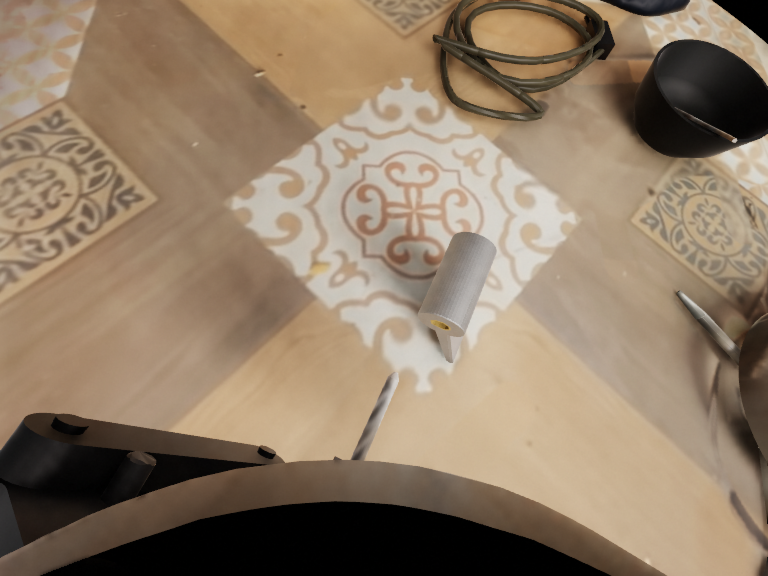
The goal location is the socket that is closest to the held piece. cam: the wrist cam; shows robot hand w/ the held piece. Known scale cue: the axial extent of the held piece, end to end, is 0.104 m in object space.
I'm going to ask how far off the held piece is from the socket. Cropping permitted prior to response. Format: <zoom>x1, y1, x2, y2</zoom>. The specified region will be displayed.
<zoom>340, 300, 500, 460</zoom>
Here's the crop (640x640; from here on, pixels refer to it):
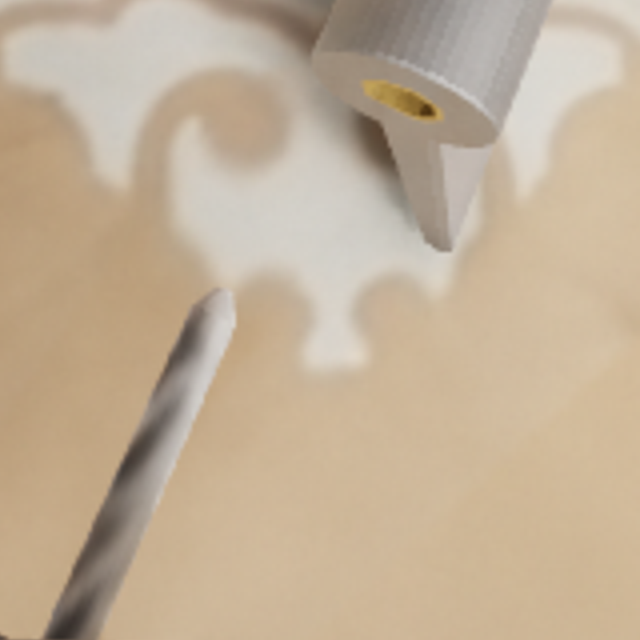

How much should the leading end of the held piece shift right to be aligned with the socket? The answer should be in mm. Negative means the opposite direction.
10

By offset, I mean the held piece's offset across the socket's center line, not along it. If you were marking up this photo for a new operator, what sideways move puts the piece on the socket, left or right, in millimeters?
Right, 10 mm

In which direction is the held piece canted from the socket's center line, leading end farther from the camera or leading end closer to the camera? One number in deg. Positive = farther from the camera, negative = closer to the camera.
-3

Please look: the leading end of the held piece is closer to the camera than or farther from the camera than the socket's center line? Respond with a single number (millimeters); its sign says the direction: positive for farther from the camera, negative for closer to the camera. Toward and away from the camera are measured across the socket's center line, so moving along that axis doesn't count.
-2
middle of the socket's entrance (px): (402, 101)
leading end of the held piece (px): (224, 289)
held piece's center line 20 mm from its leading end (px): (146, 466)
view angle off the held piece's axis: 85 degrees
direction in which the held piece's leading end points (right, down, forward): [0.42, -0.86, 0.28]
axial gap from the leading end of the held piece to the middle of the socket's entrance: 29 mm
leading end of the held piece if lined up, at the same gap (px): (305, 331)
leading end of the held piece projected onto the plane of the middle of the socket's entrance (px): (326, 61)
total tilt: 3 degrees
